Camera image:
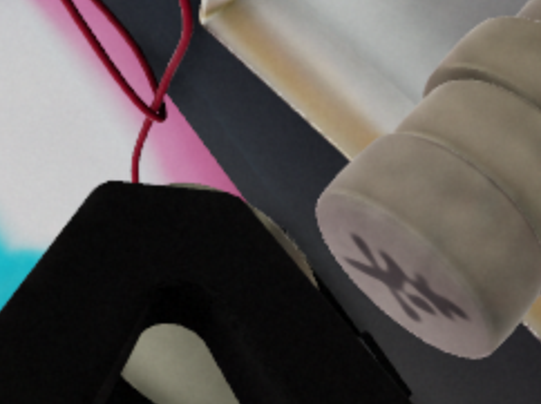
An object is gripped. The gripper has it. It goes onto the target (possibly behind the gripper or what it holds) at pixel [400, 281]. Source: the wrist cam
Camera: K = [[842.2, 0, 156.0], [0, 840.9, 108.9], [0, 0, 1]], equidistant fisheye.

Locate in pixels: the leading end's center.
(223, 282)

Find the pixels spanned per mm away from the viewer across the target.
3.1

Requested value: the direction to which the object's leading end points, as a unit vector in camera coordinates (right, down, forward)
[0.60, -0.42, 0.68]

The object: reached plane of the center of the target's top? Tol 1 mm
no

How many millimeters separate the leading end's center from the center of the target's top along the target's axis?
13 mm

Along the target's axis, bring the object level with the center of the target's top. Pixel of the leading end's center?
(303, 202)

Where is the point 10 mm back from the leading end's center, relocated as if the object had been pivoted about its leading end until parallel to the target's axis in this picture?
(158, 344)

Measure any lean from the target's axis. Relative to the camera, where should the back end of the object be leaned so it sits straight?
Away from the camera

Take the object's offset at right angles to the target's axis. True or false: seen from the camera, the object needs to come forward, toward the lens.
True

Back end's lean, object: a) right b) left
a

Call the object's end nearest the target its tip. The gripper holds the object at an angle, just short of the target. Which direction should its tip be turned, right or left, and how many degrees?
Right, 3 degrees

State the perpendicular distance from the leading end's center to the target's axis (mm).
15
